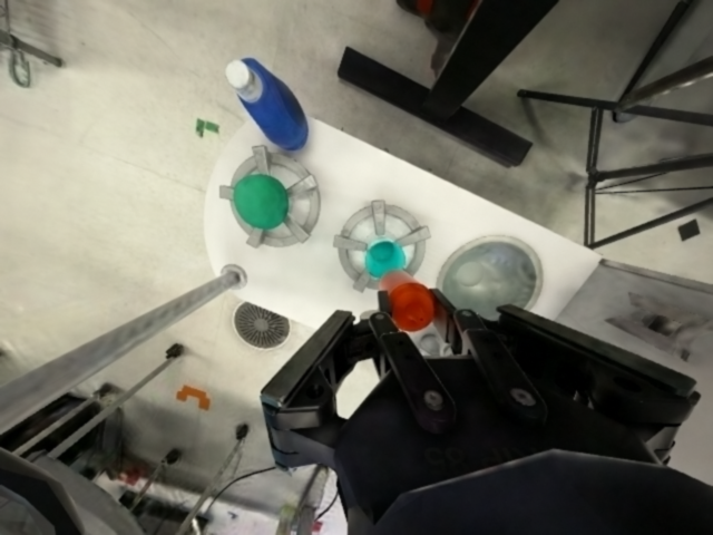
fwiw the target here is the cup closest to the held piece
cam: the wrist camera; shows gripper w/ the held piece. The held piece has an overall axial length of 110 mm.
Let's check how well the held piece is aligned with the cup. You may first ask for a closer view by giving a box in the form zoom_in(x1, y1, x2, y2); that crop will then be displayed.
zoom_in(320, 190, 510, 380)
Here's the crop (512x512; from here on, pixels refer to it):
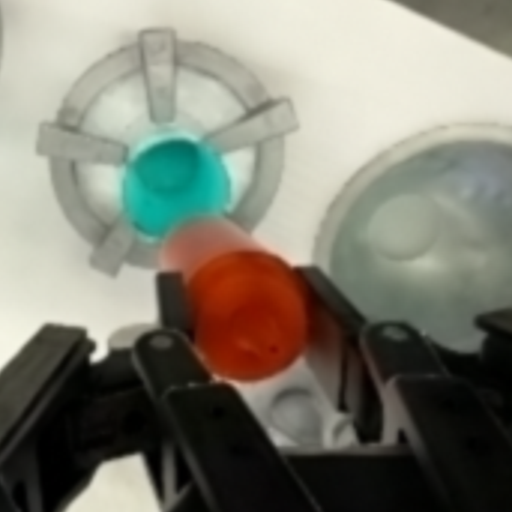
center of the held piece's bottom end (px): (204, 255)
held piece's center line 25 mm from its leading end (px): (211, 272)
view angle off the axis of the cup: 16°

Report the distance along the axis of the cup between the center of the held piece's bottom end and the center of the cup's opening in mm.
Hard to tell at this size: roughly 20 to 47 mm. A closer look would help.
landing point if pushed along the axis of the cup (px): (194, 229)
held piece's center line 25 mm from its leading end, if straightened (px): (212, 281)

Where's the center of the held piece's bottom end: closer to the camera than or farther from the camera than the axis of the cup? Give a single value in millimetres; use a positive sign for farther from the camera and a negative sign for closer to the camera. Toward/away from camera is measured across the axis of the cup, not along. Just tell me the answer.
19.4

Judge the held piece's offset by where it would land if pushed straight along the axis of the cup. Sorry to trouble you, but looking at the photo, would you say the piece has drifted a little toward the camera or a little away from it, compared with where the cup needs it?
away

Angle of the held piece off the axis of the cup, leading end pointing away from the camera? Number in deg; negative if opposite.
7

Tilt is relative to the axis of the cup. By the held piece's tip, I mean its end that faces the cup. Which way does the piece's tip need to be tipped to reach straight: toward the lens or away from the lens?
Toward the lens, by 7°.
